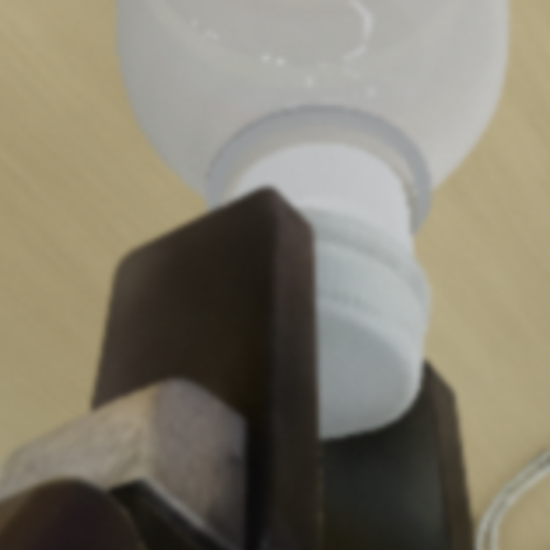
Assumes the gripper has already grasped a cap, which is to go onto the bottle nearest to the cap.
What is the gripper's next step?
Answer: Swing the cap's back end 9° right and 4° towards the camera, pivoting on its leading end. Move the cap 1.5 mm right. Then push it straight on.

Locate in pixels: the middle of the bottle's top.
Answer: [321, 264]

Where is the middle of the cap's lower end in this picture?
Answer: [309, 285]

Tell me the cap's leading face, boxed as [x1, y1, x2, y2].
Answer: [191, 205, 429, 356]

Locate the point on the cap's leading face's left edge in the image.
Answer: [191, 274]

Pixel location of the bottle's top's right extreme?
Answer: [414, 261]

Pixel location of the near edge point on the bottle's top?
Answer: [319, 196]

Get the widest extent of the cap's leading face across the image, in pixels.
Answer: 240 px

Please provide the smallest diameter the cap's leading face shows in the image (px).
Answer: 147 px

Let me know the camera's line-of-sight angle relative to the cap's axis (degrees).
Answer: 55°

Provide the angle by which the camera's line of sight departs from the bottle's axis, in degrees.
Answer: 49°

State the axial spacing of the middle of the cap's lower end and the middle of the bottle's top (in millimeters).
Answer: 3.2 mm

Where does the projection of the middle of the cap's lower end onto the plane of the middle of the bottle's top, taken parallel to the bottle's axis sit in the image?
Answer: [308, 264]
